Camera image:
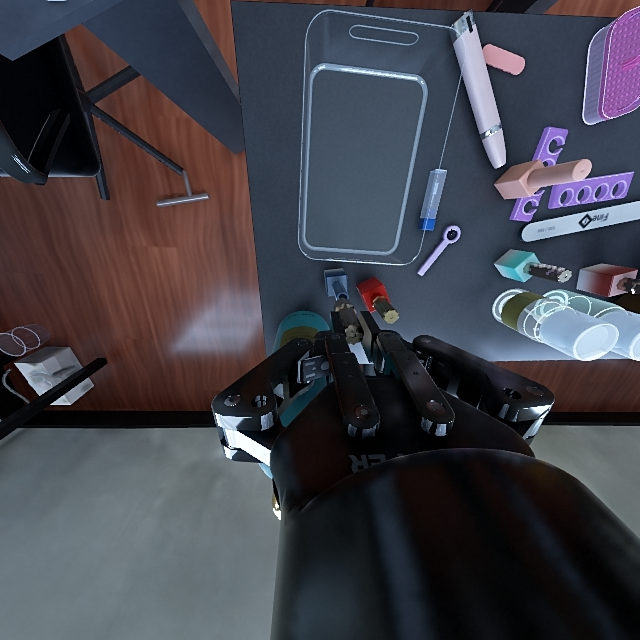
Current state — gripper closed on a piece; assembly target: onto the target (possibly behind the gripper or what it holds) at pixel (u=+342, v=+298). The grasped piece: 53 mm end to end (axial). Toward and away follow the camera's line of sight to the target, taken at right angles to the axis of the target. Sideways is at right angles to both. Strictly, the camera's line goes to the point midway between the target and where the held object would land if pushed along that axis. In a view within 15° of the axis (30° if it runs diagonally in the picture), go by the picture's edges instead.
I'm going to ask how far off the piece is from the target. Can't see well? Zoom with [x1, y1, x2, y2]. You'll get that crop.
[290, 250, 390, 350]
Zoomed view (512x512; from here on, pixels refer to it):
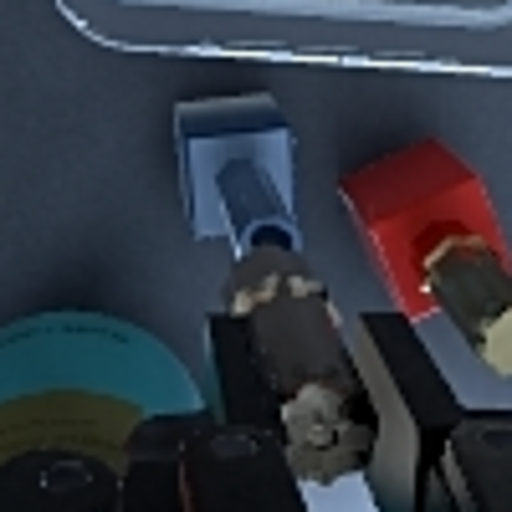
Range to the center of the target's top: 24.3 cm
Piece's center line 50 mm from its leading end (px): (319, 426)
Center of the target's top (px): (269, 248)
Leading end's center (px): (269, 289)
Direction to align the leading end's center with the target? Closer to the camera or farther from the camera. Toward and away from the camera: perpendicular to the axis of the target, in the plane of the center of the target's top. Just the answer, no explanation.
Farther
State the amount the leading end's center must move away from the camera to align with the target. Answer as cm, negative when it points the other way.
0.5
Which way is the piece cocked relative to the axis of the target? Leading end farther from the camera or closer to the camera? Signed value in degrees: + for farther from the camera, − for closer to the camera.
-2
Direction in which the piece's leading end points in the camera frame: [-0.05, -0.42, 0.90]
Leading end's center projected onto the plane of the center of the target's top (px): (246, 229)
